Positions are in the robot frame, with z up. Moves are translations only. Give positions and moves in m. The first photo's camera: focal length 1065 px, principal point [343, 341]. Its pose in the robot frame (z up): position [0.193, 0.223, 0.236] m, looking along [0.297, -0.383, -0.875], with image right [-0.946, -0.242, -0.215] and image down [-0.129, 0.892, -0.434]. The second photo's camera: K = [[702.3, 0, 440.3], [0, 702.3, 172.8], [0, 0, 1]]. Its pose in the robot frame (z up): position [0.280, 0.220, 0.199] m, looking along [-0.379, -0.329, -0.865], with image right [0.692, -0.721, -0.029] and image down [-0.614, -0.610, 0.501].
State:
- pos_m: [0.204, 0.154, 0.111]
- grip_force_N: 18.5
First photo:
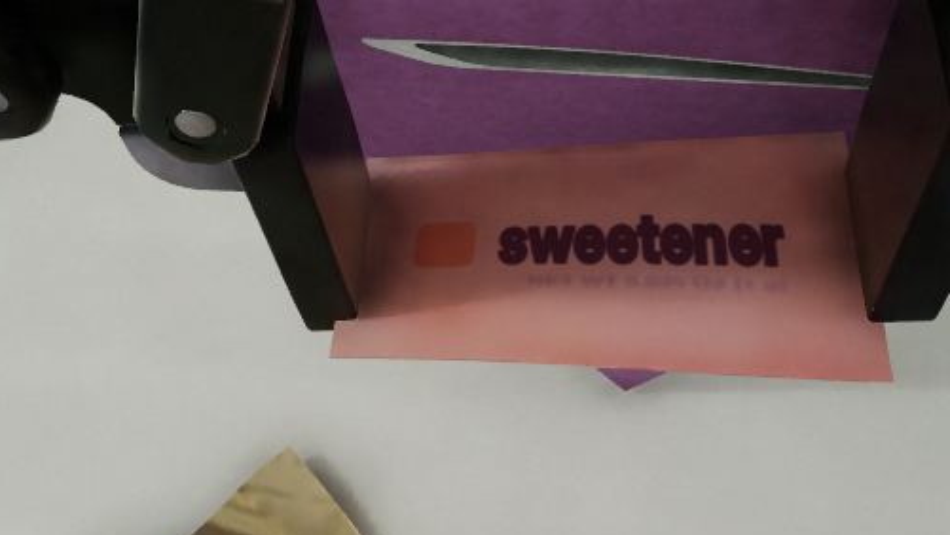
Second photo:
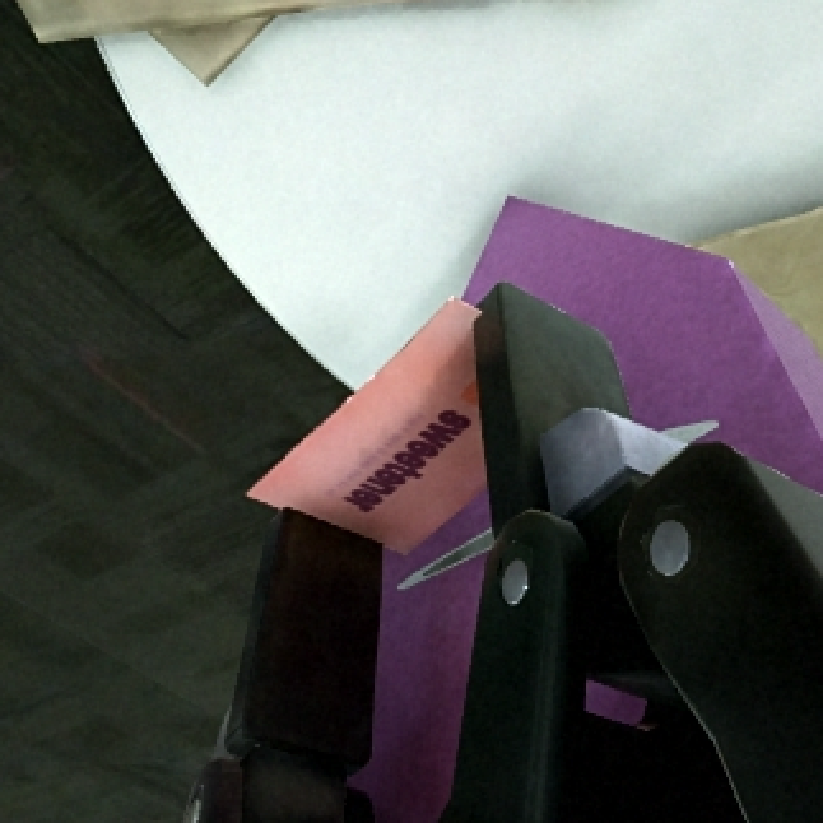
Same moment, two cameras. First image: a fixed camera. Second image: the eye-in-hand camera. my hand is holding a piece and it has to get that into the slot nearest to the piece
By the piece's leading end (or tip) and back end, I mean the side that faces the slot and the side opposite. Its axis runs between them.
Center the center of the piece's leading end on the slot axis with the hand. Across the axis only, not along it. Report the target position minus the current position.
[-0.004, 0.000, -0.002]
